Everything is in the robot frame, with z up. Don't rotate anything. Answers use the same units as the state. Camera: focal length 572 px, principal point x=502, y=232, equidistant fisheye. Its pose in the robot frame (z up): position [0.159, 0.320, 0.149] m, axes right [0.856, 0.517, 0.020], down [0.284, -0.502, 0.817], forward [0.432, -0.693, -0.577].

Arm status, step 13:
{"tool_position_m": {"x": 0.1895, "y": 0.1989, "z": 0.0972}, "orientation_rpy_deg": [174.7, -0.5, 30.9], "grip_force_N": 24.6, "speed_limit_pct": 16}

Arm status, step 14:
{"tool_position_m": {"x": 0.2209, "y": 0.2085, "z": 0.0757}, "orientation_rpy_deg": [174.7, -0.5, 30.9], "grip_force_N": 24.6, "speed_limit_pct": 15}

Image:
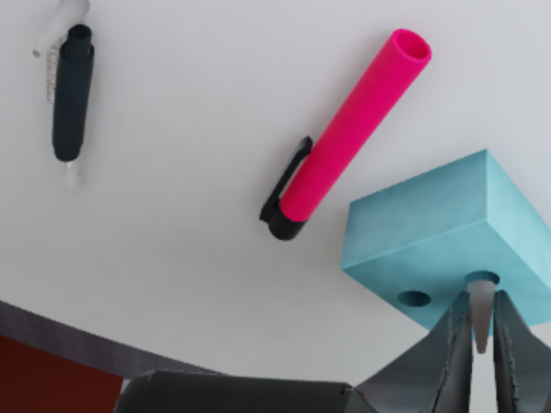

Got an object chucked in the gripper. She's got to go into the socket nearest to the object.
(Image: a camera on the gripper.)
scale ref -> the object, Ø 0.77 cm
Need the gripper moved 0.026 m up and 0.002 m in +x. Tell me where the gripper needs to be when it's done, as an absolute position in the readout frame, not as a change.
{"x": 0.2229, "y": 0.2085, "z": 0.1017}
